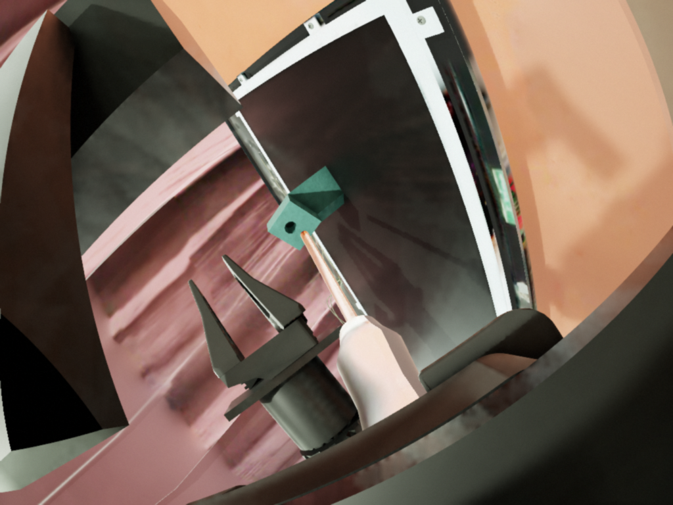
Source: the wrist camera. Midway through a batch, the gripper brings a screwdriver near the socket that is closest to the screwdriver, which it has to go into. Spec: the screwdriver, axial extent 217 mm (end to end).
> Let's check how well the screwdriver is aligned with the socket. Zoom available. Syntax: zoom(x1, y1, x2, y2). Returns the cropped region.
zoom(250, 170, 350, 270)
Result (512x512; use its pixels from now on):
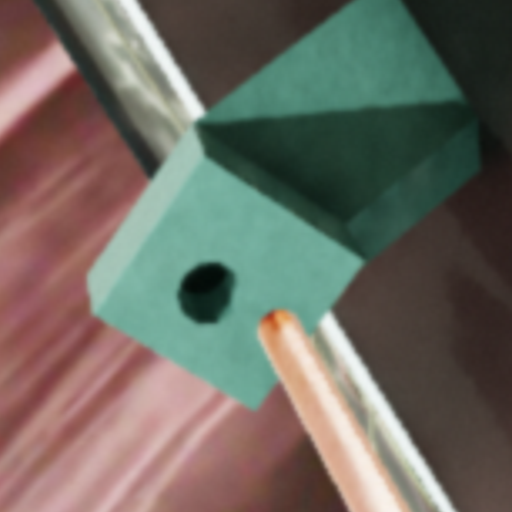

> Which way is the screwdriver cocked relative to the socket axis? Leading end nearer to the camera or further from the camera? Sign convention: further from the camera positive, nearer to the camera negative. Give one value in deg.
-6

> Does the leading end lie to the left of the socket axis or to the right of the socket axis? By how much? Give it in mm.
7.5 mm right
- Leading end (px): (278, 328)
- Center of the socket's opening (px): (209, 293)
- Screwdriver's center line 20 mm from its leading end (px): (310, 395)
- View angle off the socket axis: 21°
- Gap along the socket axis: 21.7 mm
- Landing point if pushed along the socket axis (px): (256, 277)
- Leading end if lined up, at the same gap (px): (226, 346)
